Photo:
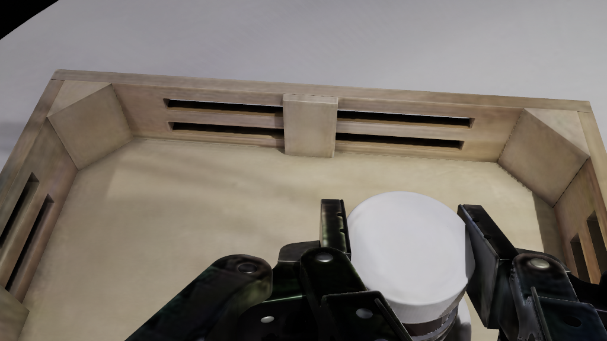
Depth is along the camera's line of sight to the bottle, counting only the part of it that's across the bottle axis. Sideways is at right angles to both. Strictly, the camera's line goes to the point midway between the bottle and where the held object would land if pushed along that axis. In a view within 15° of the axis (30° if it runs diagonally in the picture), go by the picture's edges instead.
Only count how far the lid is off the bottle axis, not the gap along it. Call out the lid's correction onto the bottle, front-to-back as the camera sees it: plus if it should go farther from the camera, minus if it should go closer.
-2 mm
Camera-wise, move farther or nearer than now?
Nearer
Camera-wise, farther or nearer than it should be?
Farther
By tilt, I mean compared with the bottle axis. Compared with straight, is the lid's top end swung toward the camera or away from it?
The top end is swung away from the camera.
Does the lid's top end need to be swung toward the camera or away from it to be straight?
The top end needs to be swung toward the camera.
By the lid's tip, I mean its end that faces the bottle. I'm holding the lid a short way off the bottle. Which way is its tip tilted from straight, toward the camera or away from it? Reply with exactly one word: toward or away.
toward
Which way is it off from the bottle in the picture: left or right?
Left
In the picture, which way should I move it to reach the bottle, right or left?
right
